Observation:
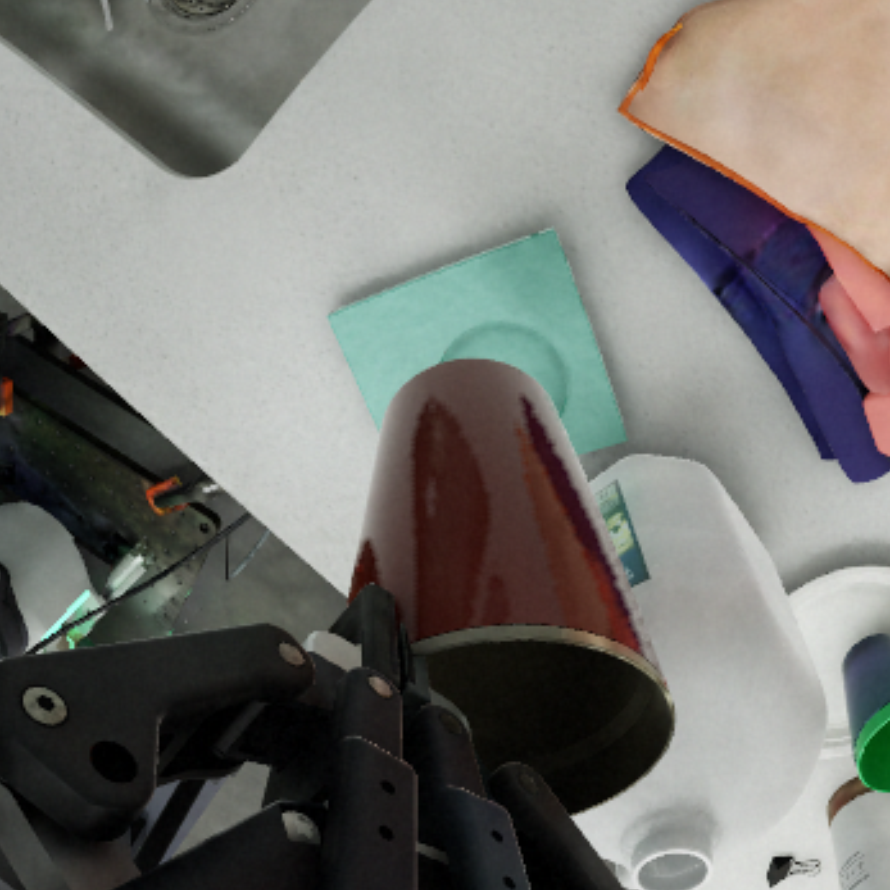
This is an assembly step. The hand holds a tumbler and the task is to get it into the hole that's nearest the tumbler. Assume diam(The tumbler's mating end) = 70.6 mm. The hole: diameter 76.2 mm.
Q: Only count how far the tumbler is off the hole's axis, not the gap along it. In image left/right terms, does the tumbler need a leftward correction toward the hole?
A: No
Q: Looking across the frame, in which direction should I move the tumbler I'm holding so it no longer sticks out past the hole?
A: To the right.
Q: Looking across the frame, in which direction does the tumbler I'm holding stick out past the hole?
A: To the left.
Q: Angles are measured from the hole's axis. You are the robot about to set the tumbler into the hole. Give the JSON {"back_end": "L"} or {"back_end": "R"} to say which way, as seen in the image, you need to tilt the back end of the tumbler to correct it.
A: {"back_end": "L"}
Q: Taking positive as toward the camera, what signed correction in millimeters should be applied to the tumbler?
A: -20.4 mm
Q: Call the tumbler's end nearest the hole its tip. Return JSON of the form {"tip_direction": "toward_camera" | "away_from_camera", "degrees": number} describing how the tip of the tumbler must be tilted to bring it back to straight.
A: {"tip_direction": "away_from_camera", "degrees": 9.9}
